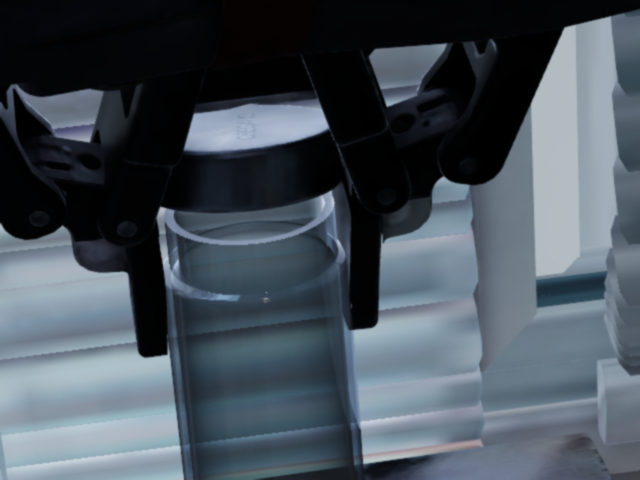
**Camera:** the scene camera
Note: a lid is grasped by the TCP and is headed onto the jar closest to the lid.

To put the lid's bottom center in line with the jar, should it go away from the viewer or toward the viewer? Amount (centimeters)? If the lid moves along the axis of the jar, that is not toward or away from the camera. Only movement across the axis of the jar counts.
toward, 0.34 cm
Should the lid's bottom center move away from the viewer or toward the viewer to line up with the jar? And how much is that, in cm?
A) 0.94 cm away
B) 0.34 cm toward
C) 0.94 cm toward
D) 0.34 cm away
B
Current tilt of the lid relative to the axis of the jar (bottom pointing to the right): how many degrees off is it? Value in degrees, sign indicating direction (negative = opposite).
0
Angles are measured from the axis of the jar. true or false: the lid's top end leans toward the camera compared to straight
false
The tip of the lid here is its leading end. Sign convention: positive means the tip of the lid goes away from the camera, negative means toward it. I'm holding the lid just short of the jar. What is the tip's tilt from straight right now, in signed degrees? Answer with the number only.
-9
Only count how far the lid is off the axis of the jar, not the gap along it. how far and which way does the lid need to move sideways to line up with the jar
0.7 mm right
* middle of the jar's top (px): (249, 208)
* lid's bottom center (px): (244, 185)
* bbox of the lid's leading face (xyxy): [145, 160, 342, 213]
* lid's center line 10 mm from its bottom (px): (240, 142)
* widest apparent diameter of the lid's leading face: 198 px
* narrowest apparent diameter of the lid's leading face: 50 px
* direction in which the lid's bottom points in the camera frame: [0.08, 0.96, 0.28]
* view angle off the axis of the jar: 66°
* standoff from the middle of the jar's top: 0.40 cm
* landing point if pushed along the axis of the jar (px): (245, 202)
